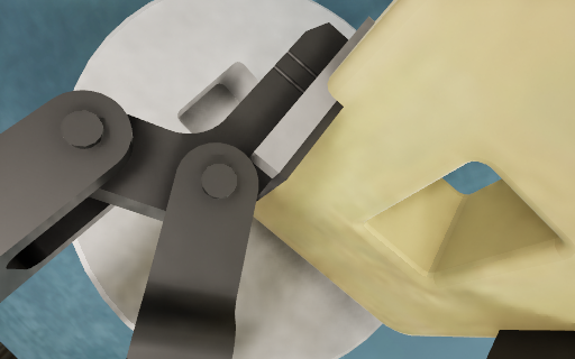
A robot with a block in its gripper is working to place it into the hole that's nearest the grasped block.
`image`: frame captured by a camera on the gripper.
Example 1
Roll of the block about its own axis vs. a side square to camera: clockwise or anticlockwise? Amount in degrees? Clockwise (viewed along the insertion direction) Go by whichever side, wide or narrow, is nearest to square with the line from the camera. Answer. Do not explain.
33 deg anticlockwise

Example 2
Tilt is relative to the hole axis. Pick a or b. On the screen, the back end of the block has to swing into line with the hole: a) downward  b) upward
a

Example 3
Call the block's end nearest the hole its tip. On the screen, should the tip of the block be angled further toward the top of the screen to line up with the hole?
Yes

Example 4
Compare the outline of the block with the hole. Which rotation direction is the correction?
Clockwise

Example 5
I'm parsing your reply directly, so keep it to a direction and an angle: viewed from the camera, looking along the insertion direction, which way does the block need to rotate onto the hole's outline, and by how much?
clockwise 3°

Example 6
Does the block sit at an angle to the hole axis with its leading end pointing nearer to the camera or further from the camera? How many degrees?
1 deg further

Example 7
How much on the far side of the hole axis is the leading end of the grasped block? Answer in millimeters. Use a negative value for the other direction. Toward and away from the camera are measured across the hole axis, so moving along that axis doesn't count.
10.3
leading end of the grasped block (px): x=333, y=232
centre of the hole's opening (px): x=284, y=168
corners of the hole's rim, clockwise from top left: x=173, y=115, x=239, y=58, x=374, y=211, x=328, y=274
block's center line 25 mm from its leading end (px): x=377, y=216
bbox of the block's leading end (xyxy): [236, 142, 417, 327]
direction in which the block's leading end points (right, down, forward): [-0.39, 0.30, 0.87]
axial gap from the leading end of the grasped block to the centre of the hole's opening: 6.0 mm
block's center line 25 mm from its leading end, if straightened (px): x=382, y=229
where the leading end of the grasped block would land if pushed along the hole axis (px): x=324, y=232
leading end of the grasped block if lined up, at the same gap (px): x=292, y=165
